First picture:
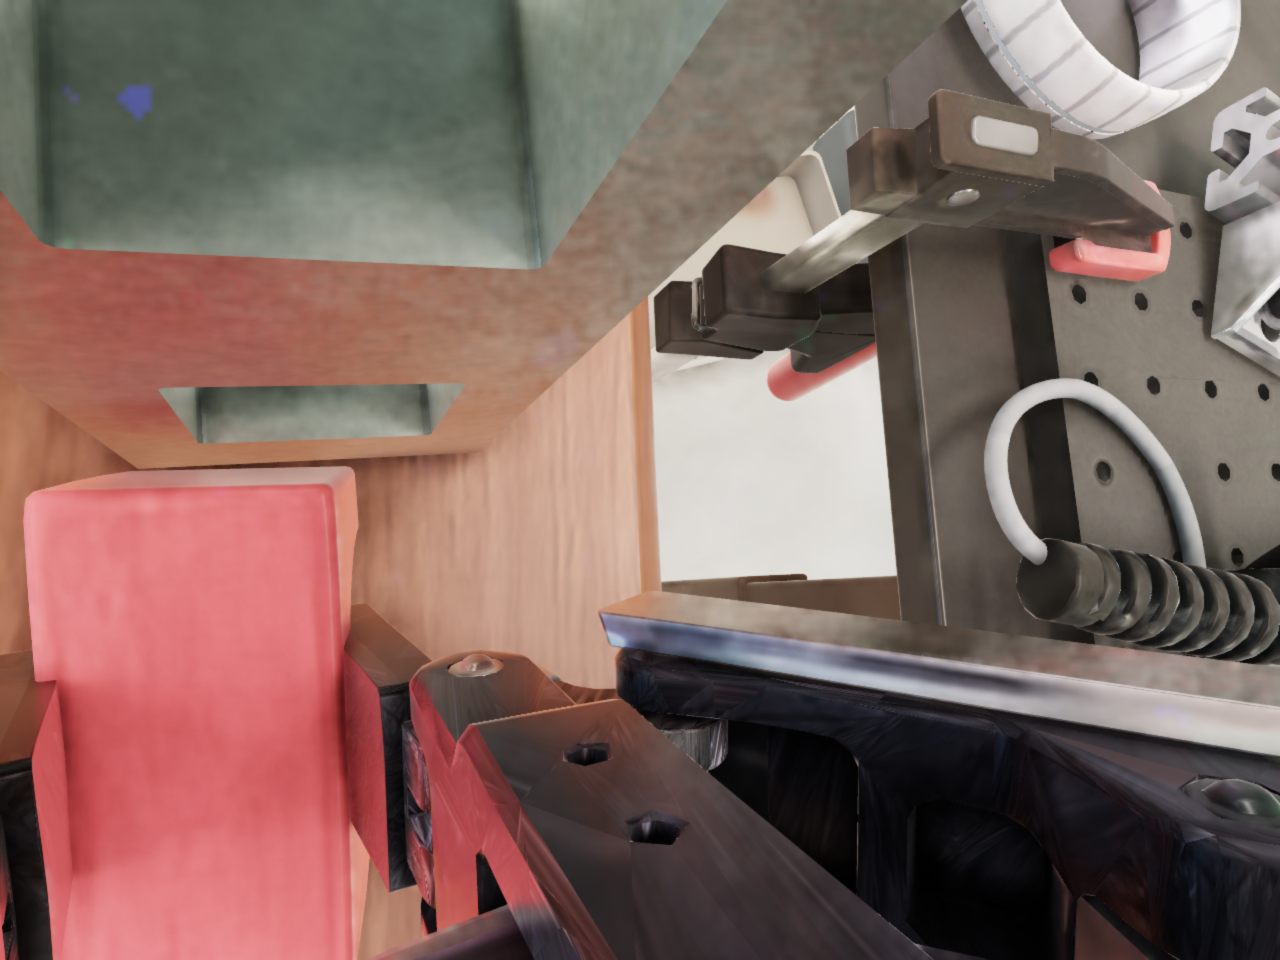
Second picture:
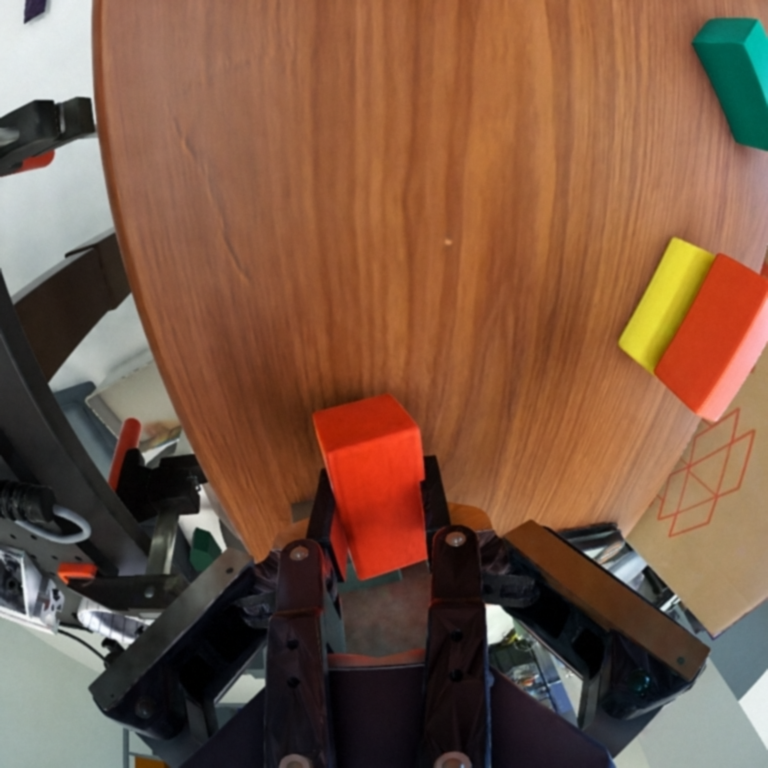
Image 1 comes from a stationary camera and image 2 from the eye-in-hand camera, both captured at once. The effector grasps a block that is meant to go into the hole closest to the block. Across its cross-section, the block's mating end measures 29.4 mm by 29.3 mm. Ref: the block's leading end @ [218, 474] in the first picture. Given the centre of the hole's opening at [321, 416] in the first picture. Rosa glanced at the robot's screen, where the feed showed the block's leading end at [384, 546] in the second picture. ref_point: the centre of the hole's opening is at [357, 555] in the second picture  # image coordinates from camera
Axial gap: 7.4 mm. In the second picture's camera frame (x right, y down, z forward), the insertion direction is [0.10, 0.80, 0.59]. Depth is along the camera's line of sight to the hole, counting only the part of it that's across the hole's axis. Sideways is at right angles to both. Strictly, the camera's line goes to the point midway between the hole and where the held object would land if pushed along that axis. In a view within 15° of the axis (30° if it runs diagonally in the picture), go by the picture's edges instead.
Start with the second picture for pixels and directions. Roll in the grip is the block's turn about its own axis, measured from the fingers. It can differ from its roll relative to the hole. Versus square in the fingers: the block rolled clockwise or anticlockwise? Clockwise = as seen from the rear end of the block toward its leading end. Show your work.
Across its leading end, its midline runs from [350, 556] to [418, 534]
Square in the fingers, that would run from [349, 548] to [421, 542]
So it's rolled about 17° anticlockwise
Final answer: anticlockwise
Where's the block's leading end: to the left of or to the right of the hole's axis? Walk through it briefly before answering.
Leading end at [384, 546], hole at [357, 555]
Gap along the axis ≈ 7.4 mm
Pushed straight in, it lands at [386, 554]
Its miss has a component of 28.3 px to the right
Scale that way ≈ 2.38 px/mm
Offset = 28.3 / 2.38 = 11.9 mm
Final answer: right
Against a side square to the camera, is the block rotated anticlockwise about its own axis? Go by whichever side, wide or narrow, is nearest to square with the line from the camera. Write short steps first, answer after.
Across its leading end, its midline runs from [350, 556] to [418, 534]
Square to the camera, that would run from [349, 552] to [420, 539]
So it's rolled about 10° anticlockwise
Final answer: yes
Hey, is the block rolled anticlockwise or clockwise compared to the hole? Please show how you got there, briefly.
Across its leading end, its midline runs from [350, 556] to [418, 534]
Matched to the hole, that would run from [349, 553] to [420, 538]
So it's rolled about 8° anticlockwise
Final answer: anticlockwise
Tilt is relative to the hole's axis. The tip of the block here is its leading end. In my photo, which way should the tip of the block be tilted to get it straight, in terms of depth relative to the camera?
Away from the camera
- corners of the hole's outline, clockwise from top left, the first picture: [154, 387], [466, 383], [431, 435], [198, 444]
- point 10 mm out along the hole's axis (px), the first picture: [326, 491]
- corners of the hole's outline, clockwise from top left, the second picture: [317, 531], [387, 517], [403, 580], [324, 595]
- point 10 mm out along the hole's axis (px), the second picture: [353, 544]
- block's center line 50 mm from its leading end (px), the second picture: [365, 444]
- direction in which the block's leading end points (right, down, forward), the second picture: [0.12, 0.91, 0.40]
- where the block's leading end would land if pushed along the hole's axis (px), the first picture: [215, 414]
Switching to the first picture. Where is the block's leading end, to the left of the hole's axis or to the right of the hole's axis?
left
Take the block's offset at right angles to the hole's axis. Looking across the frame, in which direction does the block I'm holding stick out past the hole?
To the left.
